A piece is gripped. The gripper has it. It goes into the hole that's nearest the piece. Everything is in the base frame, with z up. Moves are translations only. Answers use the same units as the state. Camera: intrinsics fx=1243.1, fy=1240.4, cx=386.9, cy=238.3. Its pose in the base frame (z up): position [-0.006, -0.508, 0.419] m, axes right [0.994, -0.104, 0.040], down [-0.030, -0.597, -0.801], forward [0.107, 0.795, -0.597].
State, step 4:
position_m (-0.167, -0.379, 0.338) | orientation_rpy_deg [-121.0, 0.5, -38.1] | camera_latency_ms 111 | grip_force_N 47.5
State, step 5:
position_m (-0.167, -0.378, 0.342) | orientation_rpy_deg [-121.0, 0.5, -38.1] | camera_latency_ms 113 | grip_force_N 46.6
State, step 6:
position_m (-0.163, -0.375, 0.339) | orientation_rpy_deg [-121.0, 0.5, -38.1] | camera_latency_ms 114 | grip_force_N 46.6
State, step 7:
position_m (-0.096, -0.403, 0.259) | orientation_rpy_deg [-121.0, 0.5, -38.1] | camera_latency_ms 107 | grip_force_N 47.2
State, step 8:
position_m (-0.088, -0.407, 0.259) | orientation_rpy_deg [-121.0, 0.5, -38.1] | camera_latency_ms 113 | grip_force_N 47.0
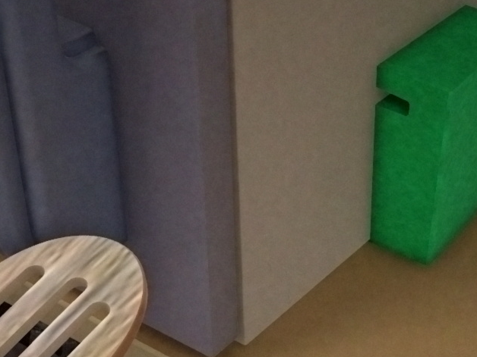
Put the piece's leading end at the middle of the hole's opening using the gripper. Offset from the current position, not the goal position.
(0.045, 0.064, -0.005)

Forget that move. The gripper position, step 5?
(-0.167, -0.378, 0.342)

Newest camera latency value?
113 ms

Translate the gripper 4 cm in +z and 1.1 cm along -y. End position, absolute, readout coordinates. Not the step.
(-0.088, -0.418, 0.299)
